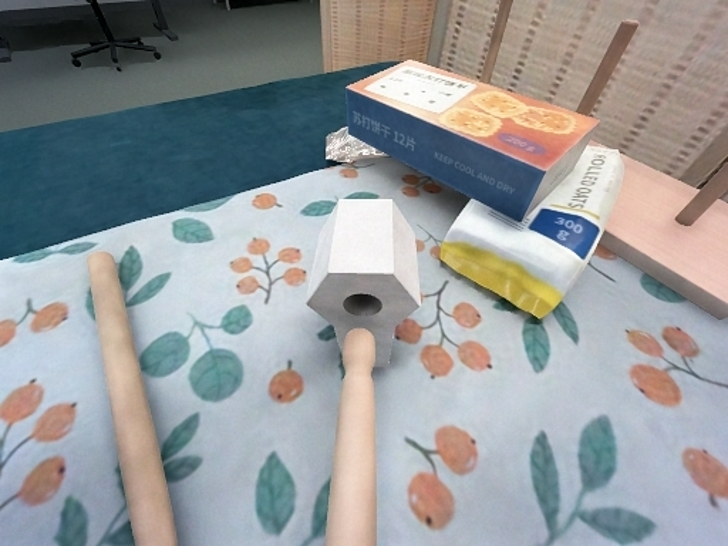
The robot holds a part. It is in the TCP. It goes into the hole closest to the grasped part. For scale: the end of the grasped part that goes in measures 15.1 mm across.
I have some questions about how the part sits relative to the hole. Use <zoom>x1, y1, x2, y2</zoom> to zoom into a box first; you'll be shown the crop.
<zoom>260, 260, 450, 450</zoom>
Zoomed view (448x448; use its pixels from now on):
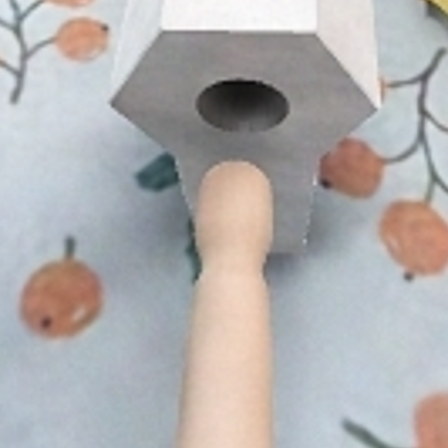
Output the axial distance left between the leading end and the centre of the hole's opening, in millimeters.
7.7 mm
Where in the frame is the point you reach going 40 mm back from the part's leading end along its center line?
[227, 368]
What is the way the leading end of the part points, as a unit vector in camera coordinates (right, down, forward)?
[0.03, -0.74, 0.67]
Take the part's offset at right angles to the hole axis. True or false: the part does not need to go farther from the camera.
True
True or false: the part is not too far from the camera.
False
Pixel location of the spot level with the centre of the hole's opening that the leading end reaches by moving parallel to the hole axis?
[238, 133]
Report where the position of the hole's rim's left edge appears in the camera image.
[195, 104]
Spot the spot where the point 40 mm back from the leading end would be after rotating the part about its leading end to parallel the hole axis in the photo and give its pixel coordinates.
[223, 369]
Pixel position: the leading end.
[236, 165]
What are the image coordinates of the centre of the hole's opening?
[242, 107]
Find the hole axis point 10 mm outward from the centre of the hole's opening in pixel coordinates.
[239, 149]
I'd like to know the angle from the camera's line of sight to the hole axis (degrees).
55°
